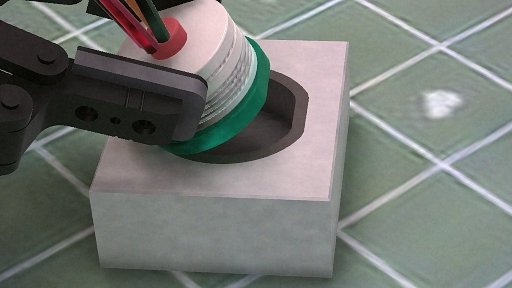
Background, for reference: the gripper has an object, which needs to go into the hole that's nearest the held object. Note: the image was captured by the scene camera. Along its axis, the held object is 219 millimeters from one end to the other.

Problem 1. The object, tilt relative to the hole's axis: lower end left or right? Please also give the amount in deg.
Right, 25°
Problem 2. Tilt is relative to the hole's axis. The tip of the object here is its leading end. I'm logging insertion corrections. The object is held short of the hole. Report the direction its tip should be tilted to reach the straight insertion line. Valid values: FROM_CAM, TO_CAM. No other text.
TO_CAM
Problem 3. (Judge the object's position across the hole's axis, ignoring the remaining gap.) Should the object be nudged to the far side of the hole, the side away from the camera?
Yes
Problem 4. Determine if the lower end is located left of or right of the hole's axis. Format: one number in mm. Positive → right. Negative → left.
-5.0
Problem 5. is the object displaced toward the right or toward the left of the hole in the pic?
toward the left
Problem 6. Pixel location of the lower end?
[211, 100]
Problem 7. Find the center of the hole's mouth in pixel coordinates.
[228, 112]
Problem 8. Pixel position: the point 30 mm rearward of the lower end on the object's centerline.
[160, 32]
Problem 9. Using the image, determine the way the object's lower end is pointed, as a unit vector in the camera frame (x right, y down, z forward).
[0.46, 0.62, 0.64]
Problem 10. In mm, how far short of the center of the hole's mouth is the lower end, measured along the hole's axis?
8.7 mm
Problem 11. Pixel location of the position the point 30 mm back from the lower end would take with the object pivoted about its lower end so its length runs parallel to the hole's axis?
[204, 14]
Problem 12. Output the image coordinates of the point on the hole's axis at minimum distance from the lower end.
[227, 88]
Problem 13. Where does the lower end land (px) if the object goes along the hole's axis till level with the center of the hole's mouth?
[213, 124]
